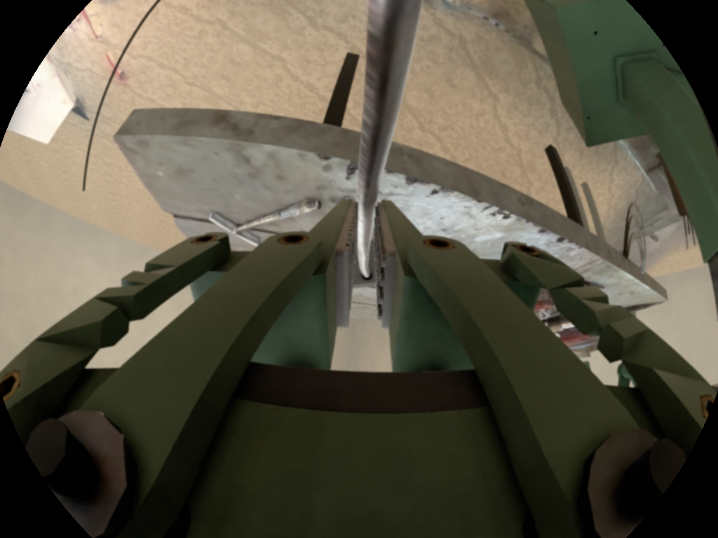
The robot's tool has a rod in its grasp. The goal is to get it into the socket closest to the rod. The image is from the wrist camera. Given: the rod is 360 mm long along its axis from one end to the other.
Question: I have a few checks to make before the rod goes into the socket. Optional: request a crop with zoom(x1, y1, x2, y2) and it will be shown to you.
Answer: zoom(310, 220, 410, 320)
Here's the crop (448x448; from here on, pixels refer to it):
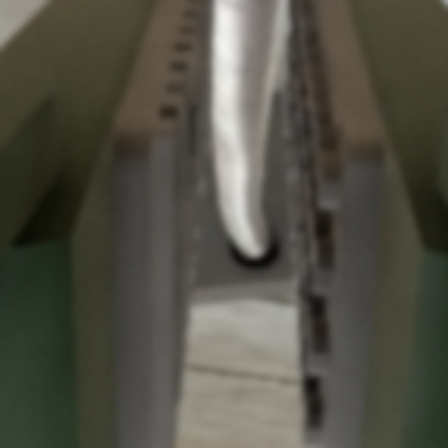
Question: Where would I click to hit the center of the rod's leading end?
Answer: (253, 241)
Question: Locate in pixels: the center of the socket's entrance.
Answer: (255, 245)
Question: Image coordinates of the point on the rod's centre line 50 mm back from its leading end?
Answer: (254, 212)
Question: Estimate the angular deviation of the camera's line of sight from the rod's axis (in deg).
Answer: 8.3°
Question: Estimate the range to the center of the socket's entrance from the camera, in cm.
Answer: 34.2 cm
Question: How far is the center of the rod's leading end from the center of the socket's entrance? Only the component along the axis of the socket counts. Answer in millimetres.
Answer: Unclear from this far: roughly 0 to 10 mm. A closer look would settle it.
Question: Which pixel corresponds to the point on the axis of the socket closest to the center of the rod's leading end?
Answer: (255, 243)
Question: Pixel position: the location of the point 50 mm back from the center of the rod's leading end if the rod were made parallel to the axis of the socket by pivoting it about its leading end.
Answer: (252, 178)
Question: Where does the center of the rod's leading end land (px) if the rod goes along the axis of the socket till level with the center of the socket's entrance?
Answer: (253, 242)
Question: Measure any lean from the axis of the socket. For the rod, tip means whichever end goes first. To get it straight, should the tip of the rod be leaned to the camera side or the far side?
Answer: Lean it 10.1° to the camera side.
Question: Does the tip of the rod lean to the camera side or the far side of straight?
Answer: It leans to the far side, by 10.1°.
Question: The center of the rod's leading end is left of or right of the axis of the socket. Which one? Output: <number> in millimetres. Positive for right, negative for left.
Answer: -0.6
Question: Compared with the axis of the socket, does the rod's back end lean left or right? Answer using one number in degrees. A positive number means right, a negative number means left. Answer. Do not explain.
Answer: 0.5
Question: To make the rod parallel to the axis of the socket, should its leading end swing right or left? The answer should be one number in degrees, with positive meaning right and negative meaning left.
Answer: 0.5
